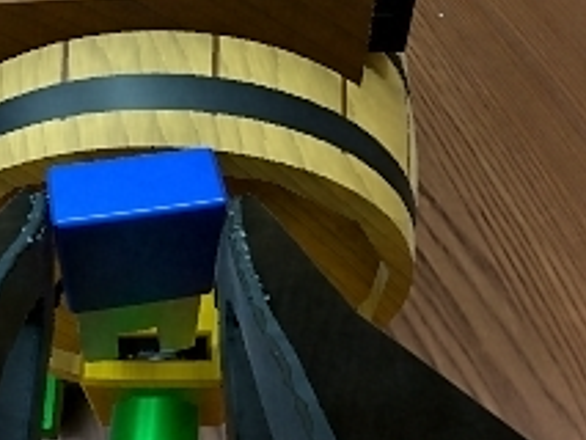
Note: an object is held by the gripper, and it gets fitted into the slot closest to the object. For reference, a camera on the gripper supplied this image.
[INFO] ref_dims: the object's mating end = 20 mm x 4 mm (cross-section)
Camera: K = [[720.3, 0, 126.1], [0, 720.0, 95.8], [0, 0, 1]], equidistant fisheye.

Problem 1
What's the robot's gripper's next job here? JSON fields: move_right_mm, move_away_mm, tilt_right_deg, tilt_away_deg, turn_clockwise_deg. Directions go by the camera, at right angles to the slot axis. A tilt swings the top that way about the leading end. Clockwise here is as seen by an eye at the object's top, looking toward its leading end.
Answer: {"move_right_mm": 2.9, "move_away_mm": 3.0, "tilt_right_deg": -5, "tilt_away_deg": 0, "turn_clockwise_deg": 12}

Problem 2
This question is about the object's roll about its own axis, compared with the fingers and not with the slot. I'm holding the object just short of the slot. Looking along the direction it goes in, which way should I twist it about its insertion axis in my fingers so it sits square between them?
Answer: Clockwise

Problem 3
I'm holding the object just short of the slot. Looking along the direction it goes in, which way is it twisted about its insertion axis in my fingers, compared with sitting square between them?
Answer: Counterclockwise

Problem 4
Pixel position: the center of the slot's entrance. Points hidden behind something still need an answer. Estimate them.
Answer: (152, 346)

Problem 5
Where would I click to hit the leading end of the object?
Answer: (138, 351)

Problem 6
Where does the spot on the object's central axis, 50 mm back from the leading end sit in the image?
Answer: (136, 186)

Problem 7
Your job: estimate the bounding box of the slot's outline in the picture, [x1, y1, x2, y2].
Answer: [96, 333, 208, 358]

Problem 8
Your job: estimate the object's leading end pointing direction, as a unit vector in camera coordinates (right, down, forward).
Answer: [0.02, 0.70, 0.71]

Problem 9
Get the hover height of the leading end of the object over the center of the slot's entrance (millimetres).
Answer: 5.8 mm

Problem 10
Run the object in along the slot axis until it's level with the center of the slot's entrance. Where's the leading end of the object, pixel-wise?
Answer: (141, 363)

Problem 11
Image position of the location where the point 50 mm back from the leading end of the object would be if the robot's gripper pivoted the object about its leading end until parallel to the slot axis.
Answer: (100, 191)

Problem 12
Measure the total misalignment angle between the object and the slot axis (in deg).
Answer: 5 degrees
